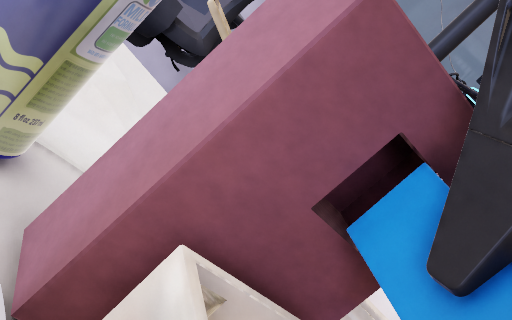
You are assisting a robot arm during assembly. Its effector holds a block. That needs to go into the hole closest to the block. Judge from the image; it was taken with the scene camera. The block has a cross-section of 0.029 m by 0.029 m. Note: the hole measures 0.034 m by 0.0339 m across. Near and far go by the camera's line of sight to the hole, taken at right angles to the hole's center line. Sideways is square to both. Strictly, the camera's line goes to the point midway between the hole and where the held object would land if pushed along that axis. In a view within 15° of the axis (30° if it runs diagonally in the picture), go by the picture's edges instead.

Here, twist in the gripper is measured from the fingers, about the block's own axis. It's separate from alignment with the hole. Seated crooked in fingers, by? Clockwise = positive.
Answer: -6°
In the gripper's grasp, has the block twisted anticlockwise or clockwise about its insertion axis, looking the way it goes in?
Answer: Anticlockwise
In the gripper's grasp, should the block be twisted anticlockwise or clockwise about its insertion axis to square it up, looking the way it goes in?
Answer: Clockwise
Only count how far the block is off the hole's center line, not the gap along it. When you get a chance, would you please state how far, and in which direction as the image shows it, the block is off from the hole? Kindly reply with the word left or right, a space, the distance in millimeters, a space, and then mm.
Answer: right 2.4 mm
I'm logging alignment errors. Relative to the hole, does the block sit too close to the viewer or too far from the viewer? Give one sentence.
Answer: It sits too far from the viewer.
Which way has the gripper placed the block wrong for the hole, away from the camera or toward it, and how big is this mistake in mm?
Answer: Away from the camera, 4.1 mm.
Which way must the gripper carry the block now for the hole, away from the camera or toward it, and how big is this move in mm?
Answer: Toward the camera, 4.1 mm.
